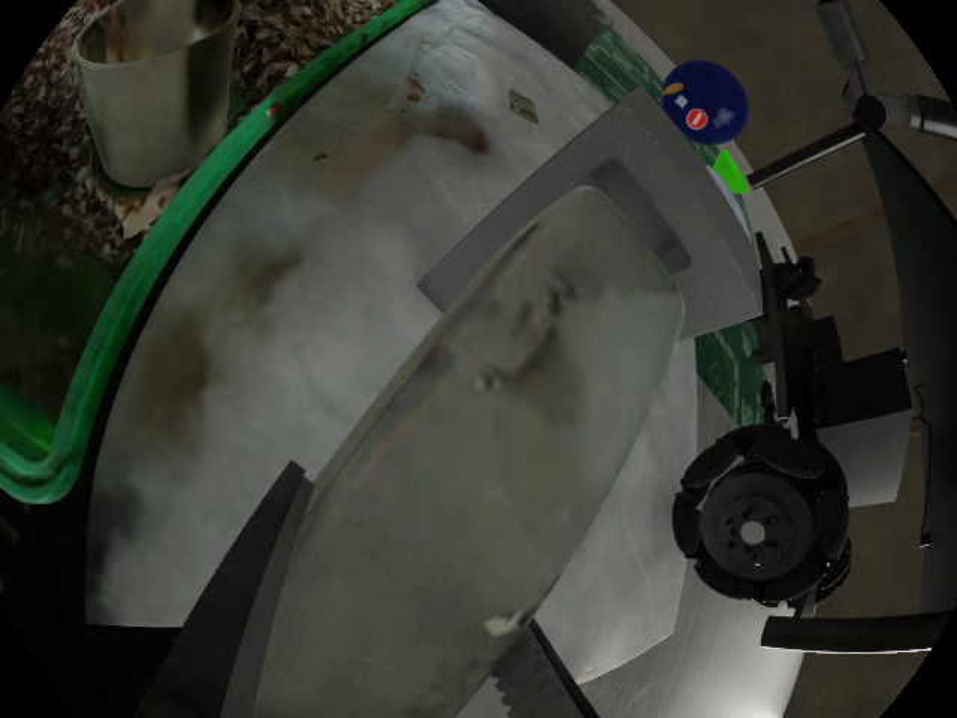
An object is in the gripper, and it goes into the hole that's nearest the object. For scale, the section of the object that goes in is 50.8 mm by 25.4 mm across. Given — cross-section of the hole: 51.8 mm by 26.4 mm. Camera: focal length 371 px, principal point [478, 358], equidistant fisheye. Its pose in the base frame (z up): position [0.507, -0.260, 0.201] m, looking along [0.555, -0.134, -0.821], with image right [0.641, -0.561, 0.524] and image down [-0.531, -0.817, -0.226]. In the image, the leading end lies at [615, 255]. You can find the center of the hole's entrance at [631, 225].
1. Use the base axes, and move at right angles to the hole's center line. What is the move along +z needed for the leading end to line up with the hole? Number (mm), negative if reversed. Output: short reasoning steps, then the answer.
Move right ≈ 1.0 mm, along [0.20, -0.82, 0.53]
Move to the far side ≈ 8.8 mm, along [0.12, -0.52, -0.85]
z: 1.0 × 0.53 + 8.8 × -0.85 = -7.0 mm
Answer: -7.0
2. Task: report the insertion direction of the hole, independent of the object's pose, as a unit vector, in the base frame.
[0.97, 0.23, 0.00]
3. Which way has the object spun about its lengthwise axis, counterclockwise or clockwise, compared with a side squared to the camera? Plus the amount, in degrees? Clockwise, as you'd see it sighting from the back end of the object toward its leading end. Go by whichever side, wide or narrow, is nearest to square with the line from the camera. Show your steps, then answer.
Across its leading end, its midline runs from [570, 203] to [653, 303]
Square to the camera, that would run from [556, 222] to [673, 290]
So it's rolled about 28° clockwise
Answer: Clockwise, 28°
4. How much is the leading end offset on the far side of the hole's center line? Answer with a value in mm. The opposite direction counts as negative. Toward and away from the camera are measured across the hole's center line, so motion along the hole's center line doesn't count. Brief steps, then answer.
Leading end at [615, 255], hole at [631, 225]
Gap along the axis ≈ 35.3 mm
Pushed straight in, it lands at [636, 206]
Its miss has a component of 20.0 px to the near side
Scale that way ≈ 2.28 px/mm
Offset = 20.0 / 2.28 = 8.8 mm
Answer: -8.8
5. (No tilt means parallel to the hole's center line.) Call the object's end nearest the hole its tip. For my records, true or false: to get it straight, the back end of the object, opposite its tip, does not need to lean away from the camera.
True
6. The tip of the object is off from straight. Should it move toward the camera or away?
away
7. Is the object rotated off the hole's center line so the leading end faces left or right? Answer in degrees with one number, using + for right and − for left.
3
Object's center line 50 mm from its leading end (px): [535, 392]
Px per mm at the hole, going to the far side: 2.2
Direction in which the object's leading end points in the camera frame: [0.55, -0.76, 0.36]
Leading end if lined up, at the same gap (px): [609, 277]
